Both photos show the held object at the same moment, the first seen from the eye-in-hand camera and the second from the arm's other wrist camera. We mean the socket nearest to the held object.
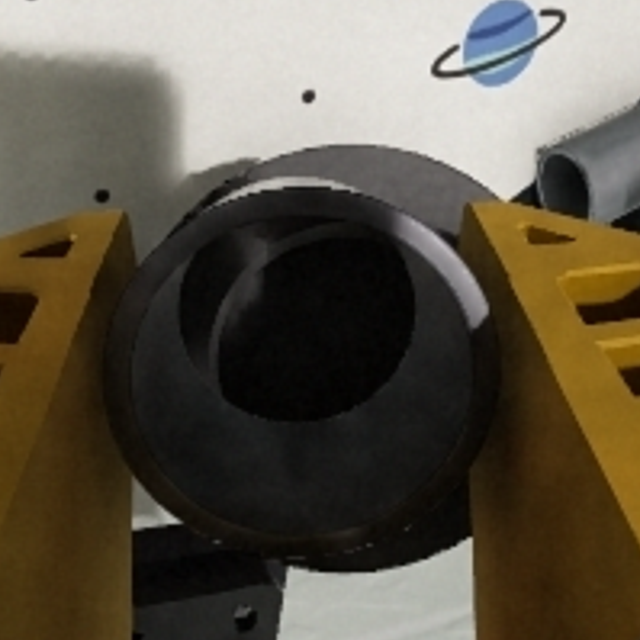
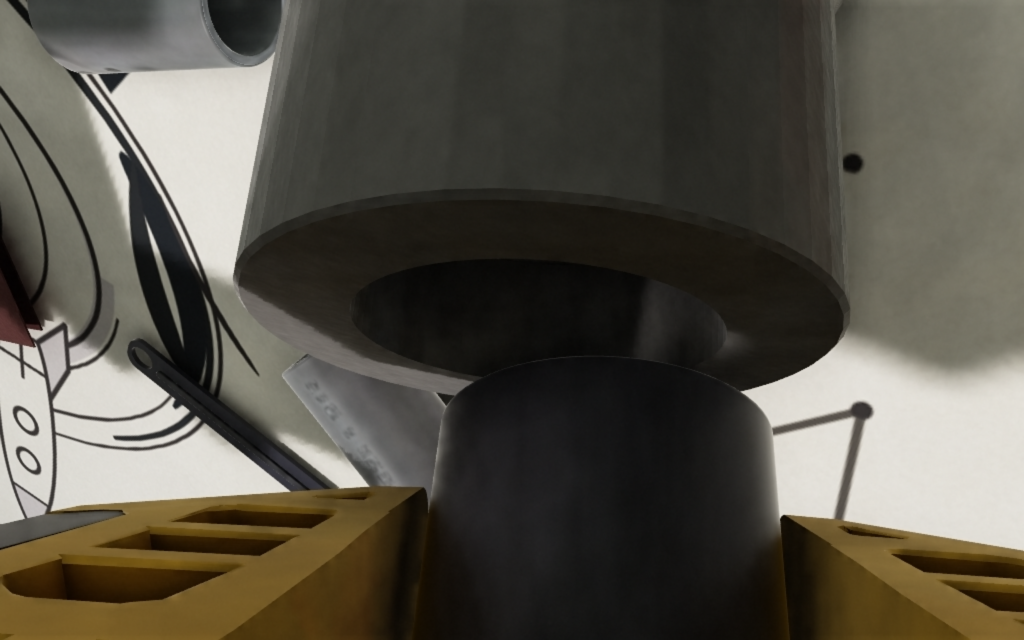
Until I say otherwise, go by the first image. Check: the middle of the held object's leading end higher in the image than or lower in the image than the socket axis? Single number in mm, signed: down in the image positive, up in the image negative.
-6
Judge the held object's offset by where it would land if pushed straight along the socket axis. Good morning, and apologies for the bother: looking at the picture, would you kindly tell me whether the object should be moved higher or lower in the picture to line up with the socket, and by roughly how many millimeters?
Lower, by 6 mm
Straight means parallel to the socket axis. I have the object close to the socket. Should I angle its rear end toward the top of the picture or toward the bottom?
Top
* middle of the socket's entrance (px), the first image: (353, 358)
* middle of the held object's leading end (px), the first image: (297, 312)
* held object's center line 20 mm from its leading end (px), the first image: (300, 346)
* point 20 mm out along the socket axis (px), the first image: (367, 358)
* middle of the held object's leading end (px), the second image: (603, 437)
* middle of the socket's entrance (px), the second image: (536, 333)
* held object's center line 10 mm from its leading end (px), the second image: (600, 529)
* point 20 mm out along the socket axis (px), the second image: (522, 531)
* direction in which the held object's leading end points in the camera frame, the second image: [0.08, -0.84, 0.54]
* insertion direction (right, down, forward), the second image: [0.07, -0.94, 0.33]
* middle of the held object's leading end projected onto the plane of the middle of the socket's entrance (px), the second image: (607, 354)
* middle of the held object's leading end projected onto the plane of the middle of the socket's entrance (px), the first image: (295, 315)
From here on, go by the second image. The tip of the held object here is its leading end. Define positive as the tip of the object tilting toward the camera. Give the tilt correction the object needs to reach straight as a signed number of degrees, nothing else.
13
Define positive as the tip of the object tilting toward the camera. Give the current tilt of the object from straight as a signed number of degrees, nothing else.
-13
